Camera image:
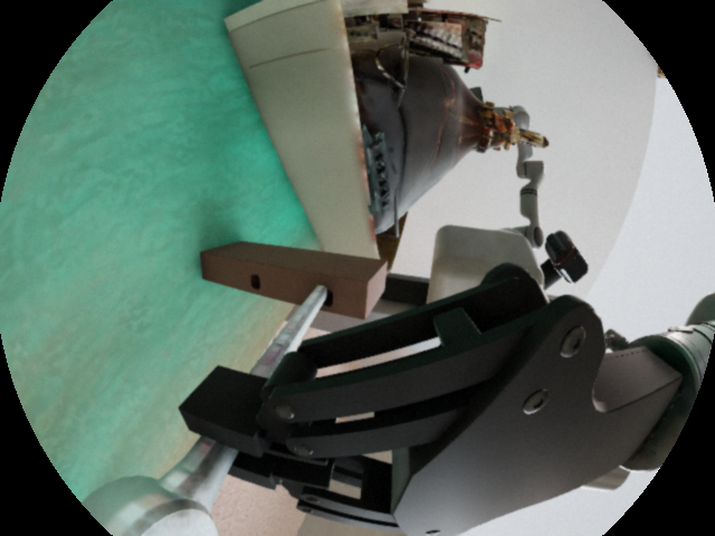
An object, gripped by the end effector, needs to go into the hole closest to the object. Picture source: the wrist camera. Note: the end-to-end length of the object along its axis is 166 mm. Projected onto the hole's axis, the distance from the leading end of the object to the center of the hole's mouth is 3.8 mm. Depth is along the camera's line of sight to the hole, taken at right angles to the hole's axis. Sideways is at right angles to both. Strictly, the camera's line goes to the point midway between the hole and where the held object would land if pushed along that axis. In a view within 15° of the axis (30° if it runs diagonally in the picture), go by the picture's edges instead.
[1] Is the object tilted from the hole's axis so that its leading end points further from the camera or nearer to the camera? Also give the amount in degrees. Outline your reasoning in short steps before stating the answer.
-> Leading end at [321, 292]
50 mm back along its center line: [296, 329]
If it were straight, that would be at [274, 328]
The difference has a component of 14.1 px nearer to the camera
At about 1.55 px/mm, that's 14.1 / 1.55 = 9.1 mm
Its tail end leans asin(9.1 / 50) = 10° that way, so its leading end points further from the camera
=> further, 10°
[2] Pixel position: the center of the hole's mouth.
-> [326, 297]
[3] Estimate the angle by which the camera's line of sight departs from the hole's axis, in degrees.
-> 33°
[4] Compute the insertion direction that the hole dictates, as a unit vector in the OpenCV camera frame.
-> [0.31, -0.25, 0.92]
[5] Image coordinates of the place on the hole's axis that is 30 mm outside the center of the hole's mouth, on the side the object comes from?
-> [303, 317]
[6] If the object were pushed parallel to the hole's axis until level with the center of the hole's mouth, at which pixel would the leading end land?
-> [324, 290]
